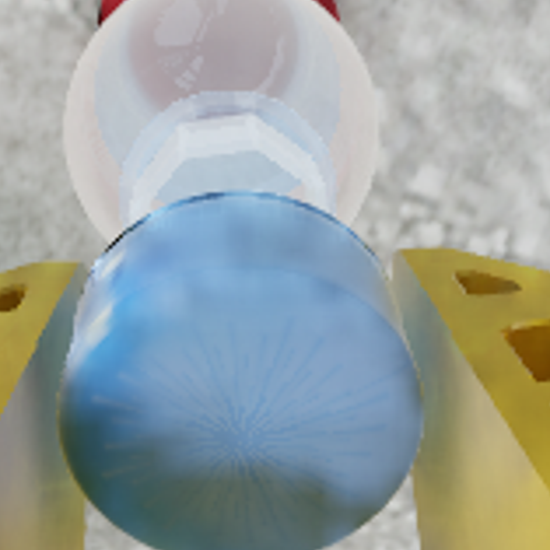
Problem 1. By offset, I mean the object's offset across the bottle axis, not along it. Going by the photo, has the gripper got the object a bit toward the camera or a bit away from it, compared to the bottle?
A bit away from the camera, 1.8 mm.
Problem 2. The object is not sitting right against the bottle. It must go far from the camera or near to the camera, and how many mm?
Near to the camera, by 1.8 mm.
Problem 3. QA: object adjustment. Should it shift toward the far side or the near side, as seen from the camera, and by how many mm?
Near side, 1.8 mm
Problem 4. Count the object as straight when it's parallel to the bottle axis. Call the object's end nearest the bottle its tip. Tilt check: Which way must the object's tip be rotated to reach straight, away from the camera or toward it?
The tip must be rotated 3° away from the camera.
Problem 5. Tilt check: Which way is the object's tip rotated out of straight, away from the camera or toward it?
The tip is rotated 3° toward the camera.
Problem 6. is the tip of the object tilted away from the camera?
no
